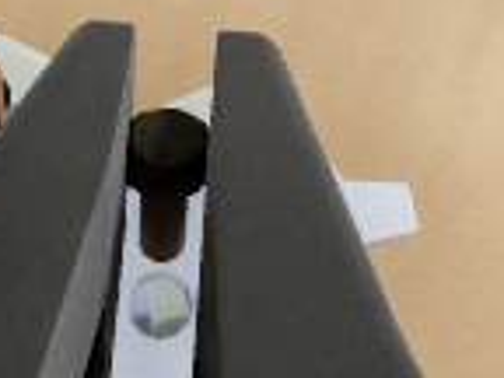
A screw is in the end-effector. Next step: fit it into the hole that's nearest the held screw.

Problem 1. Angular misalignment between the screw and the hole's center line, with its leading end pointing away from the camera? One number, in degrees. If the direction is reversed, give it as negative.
-16
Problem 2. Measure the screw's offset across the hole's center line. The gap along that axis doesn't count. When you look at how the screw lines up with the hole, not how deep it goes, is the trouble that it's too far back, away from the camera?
No
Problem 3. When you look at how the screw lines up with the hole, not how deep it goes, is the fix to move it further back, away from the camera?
Yes
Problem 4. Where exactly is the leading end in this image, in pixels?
(161, 246)
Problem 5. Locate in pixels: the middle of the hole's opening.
(159, 305)
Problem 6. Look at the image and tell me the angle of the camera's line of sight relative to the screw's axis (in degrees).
35 degrees
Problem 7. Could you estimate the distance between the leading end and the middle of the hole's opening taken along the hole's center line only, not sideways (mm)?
16 mm
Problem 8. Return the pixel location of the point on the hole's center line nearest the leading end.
(166, 214)
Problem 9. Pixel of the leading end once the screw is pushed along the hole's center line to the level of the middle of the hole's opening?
(154, 334)
